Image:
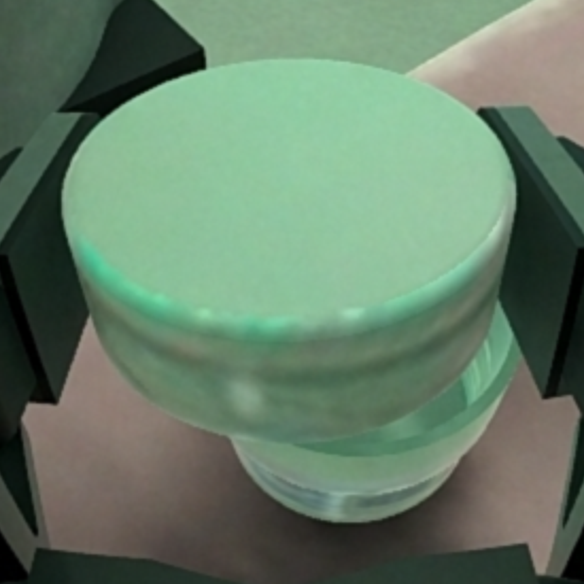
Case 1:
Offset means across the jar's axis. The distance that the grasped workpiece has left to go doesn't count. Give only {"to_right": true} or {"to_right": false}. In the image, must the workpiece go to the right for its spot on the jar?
{"to_right": true}

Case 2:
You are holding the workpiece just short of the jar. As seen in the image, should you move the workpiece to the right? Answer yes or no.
Yes

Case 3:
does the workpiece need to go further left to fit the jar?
no

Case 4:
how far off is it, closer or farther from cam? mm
closer, 1.8 mm

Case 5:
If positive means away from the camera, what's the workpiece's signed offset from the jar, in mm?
-1.8 mm

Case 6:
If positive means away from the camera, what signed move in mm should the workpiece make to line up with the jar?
+1.8 mm

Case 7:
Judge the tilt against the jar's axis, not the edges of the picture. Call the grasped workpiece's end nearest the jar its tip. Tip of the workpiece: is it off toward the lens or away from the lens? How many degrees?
Toward the lens, 11°

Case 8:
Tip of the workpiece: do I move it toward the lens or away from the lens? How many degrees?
Away from the lens, 11°
